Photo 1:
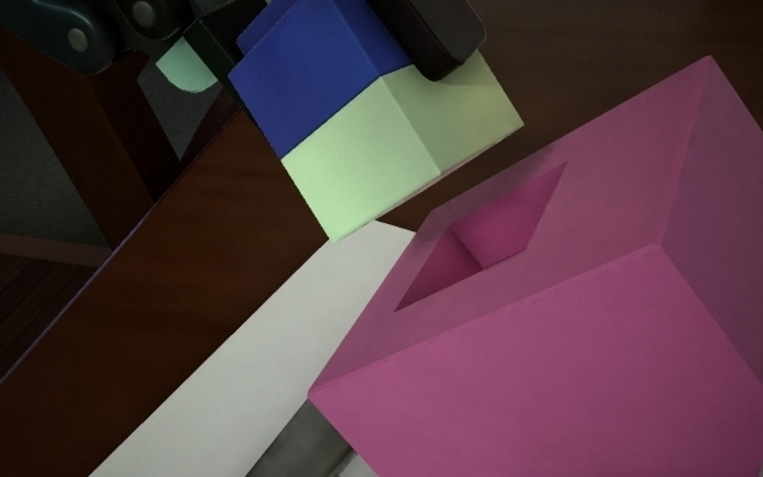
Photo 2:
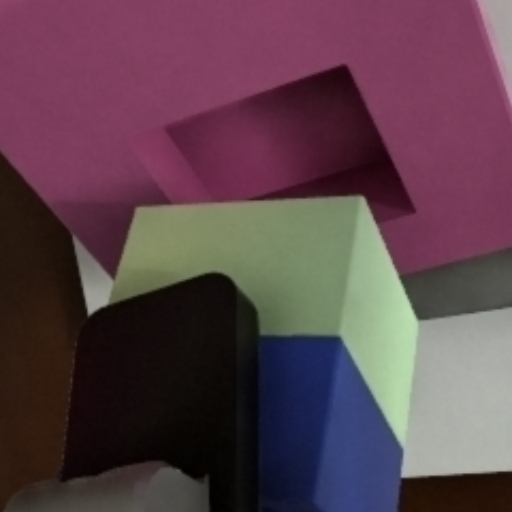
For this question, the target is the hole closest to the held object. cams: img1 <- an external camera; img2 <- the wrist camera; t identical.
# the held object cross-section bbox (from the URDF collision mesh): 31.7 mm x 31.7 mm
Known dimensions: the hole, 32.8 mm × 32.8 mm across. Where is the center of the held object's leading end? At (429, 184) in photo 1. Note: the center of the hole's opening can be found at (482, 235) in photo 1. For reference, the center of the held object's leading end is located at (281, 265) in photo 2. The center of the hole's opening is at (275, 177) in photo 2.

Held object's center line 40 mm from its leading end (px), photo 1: (321, 11)
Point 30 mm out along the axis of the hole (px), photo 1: (387, 116)
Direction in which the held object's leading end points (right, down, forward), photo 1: [0.53, 0.85, 0.01]
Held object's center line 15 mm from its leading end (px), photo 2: (262, 361)
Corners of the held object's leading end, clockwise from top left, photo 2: (135, 205), (364, 193), (419, 322), (217, 321)
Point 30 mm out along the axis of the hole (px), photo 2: (285, 349)
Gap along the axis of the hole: 14.1 mm
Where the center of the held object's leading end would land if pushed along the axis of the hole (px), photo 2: (277, 190)
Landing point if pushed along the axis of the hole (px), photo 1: (472, 238)
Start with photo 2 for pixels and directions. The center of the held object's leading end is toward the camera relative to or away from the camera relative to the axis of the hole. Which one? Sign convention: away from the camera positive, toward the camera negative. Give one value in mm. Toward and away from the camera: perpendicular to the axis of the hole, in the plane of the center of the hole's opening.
3.0
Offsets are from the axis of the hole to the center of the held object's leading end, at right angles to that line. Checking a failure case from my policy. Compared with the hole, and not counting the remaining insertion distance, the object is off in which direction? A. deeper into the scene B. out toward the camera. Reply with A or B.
A
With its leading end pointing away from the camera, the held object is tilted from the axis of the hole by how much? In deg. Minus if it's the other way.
-7
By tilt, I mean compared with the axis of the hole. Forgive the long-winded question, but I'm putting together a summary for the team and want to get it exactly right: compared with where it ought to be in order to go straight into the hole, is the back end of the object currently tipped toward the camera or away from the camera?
Away
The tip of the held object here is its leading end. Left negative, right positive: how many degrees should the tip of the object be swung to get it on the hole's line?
-12°
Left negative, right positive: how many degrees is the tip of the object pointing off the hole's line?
12°
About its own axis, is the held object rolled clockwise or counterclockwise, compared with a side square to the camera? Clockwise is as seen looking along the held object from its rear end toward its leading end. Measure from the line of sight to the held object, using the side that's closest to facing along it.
Counterclockwise
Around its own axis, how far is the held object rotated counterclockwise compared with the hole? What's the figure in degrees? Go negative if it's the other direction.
-4
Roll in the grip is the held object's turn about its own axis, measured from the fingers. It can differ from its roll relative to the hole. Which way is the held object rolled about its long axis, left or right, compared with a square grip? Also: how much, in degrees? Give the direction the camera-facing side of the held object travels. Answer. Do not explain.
Right, 7°
